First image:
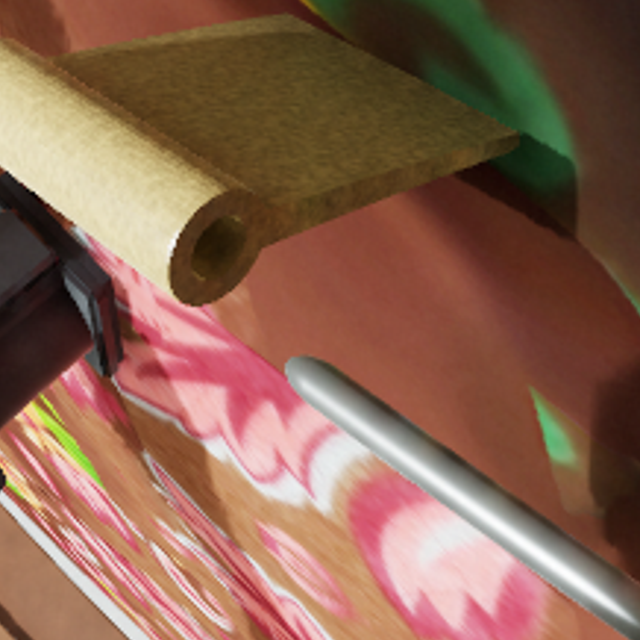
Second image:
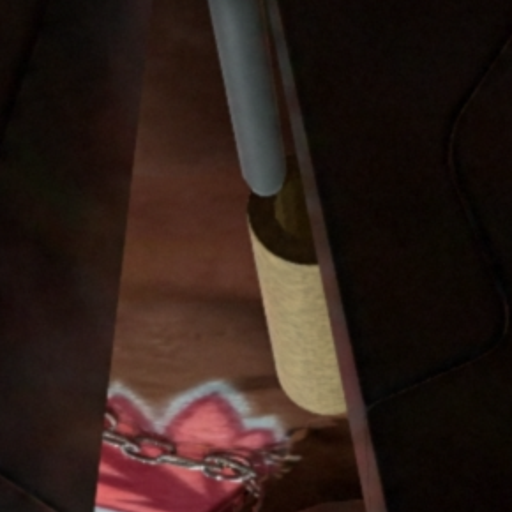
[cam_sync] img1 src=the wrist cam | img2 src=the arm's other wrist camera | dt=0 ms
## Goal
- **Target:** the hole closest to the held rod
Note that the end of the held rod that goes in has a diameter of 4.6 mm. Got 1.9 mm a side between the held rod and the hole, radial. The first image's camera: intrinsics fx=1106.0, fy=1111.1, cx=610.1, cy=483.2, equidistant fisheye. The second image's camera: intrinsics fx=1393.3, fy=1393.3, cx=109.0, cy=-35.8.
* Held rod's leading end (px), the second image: (267, 187)

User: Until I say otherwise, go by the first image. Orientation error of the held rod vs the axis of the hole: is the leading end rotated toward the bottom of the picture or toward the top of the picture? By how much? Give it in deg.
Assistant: 0°

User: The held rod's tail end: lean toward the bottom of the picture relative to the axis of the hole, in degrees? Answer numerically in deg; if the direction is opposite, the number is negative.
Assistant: 0
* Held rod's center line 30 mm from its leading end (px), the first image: (524, 533)

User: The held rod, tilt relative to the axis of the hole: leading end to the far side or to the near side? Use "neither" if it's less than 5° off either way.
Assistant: neither
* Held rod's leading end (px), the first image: (290, 362)
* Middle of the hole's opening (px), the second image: (309, 207)
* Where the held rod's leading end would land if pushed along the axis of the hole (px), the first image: (160, 267)
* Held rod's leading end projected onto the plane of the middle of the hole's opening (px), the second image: (280, 268)

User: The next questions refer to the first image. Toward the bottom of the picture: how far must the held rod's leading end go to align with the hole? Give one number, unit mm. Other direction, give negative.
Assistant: -5.4

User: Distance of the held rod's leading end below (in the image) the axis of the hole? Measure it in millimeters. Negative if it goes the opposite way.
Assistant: 5.4
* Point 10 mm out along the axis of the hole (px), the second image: (305, 168)

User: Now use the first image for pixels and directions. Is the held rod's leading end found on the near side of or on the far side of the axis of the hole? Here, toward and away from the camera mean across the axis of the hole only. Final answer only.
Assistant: Near side

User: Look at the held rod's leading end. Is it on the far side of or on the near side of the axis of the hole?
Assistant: Near side
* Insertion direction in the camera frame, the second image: [0.16, 0.58, 0.80]
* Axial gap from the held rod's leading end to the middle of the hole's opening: 21.0 mm
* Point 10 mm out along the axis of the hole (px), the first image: (277, 289)
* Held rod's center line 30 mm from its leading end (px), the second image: (241, 34)
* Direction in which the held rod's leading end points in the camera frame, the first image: [-0.80, -0.54, 0.26]
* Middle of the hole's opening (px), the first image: (218, 248)
